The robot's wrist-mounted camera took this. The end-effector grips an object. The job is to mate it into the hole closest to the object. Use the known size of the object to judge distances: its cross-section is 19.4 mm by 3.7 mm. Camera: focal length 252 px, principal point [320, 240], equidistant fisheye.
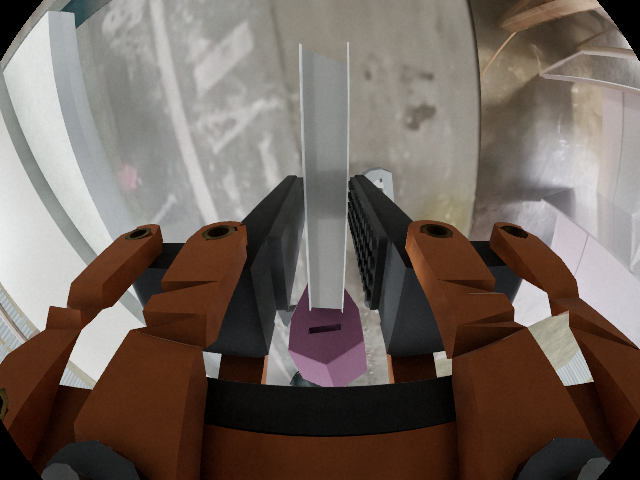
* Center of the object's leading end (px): [326, 309]
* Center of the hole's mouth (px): [324, 328]
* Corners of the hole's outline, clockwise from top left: [308, 327], [340, 323], [341, 329], [308, 334]
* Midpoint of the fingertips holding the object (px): [325, 199]
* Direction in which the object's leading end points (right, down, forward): [0.02, 0.87, 0.49]
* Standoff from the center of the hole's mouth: 16.1 mm
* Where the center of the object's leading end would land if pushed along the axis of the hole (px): [330, 326]

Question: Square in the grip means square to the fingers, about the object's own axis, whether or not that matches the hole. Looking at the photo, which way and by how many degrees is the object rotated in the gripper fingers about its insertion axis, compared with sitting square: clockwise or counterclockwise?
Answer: clockwise, 5°

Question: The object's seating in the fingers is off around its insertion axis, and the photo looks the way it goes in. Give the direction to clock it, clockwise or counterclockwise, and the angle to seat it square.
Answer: counterclockwise, 5°

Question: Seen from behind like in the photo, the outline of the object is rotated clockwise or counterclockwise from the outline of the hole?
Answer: clockwise

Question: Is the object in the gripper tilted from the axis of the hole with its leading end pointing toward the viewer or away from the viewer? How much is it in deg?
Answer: 1° toward

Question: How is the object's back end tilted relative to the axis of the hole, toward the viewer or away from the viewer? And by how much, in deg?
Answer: 1° away

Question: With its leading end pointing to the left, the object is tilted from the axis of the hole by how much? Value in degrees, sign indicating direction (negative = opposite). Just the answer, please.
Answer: 10

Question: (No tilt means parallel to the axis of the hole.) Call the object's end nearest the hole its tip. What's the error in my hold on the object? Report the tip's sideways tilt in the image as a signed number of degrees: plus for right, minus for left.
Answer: -10°
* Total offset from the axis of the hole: 4.2 mm
